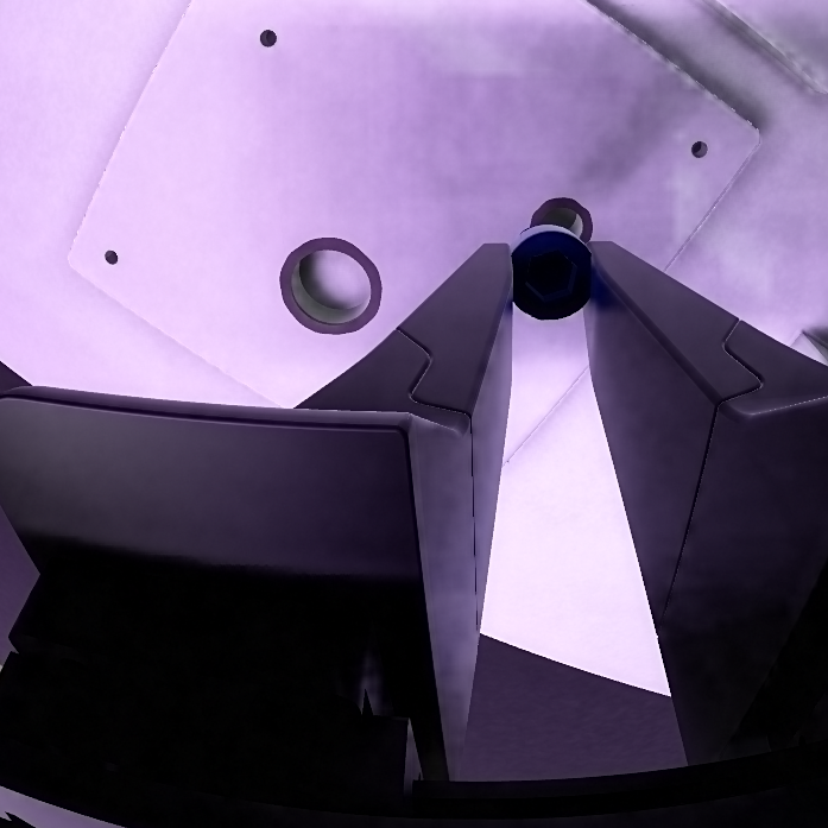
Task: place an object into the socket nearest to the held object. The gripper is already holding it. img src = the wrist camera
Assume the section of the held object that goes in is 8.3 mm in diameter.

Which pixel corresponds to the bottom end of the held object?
[537, 248]

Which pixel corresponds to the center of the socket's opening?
[561, 228]

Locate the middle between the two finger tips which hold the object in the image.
[539, 275]

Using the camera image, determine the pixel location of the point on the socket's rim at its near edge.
[555, 208]

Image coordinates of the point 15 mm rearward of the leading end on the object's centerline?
[543, 261]

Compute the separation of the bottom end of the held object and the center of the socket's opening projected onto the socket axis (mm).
15.3

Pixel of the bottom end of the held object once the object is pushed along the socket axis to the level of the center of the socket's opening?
[531, 221]

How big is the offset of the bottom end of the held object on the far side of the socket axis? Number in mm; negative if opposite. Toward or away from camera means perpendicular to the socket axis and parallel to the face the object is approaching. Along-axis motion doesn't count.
-3.2

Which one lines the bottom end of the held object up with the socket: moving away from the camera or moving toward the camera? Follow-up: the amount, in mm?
3.2 mm away

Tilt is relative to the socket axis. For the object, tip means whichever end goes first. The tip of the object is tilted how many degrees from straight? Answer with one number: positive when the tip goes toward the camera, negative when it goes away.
-12°

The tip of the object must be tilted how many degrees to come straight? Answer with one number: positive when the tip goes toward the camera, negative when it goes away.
+12°
